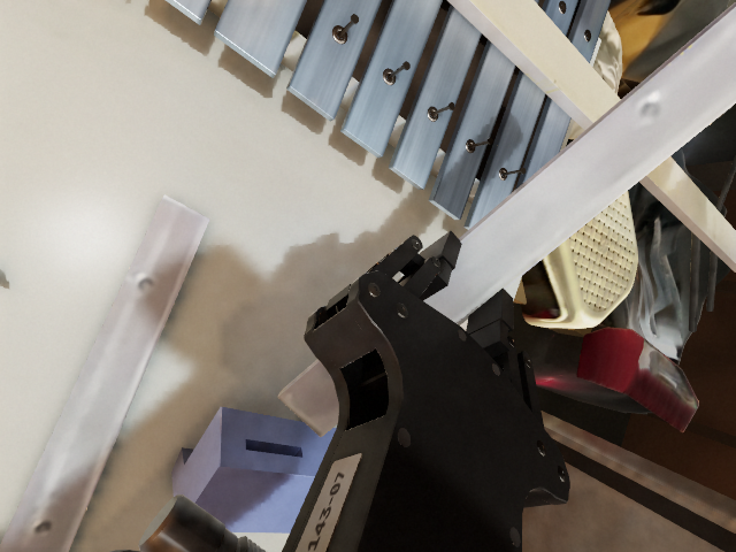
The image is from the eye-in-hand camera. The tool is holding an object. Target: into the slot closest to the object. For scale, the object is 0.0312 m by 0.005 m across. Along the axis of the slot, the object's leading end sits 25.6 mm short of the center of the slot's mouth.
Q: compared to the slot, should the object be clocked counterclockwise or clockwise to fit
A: counterclockwise
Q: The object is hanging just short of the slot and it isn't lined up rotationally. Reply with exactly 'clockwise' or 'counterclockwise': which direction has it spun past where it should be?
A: clockwise
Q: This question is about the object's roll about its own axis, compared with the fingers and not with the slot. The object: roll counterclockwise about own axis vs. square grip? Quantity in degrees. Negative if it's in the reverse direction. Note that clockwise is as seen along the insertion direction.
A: 0
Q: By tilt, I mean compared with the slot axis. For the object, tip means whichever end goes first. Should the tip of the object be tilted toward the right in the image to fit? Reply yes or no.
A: yes
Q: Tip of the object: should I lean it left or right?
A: Right.
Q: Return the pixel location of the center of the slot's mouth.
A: [275, 448]
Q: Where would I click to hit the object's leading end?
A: [299, 415]
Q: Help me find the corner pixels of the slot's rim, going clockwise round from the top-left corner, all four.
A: [245, 439], [301, 447], [303, 457], [245, 449]
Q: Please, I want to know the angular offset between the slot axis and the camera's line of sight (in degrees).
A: 46 deg
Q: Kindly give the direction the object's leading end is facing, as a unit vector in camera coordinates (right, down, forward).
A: [-0.72, 0.65, 0.25]
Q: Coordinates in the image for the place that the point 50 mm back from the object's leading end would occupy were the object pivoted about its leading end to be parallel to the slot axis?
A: [352, 342]
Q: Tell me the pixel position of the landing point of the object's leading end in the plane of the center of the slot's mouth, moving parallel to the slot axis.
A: [275, 449]
